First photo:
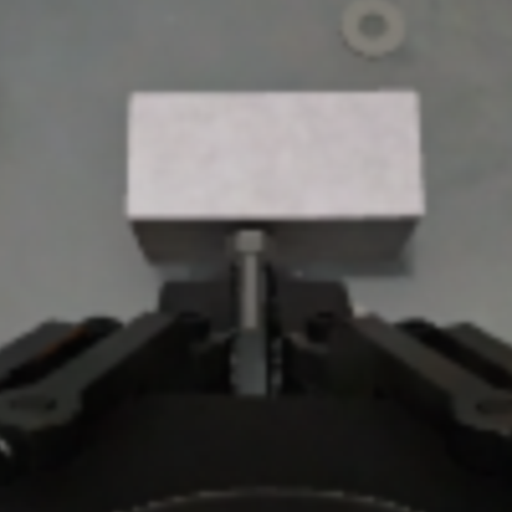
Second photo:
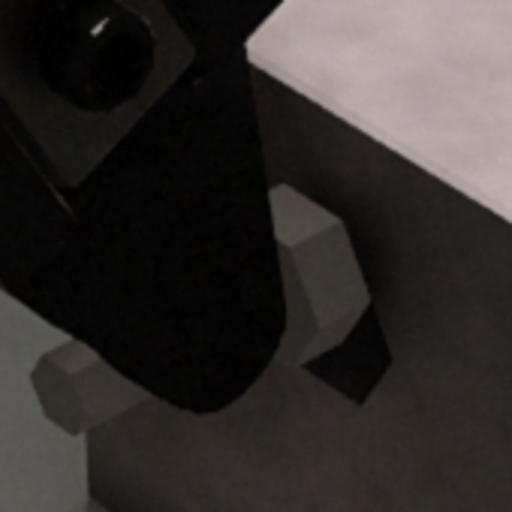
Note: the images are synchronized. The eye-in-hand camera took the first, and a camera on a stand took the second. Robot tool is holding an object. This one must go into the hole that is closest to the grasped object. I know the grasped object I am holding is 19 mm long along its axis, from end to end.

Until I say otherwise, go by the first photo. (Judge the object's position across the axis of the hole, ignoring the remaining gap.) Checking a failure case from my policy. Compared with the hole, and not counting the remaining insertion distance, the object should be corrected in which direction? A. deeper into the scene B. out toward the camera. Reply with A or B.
A
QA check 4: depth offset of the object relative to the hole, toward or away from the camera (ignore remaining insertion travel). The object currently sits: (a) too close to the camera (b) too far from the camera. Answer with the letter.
a
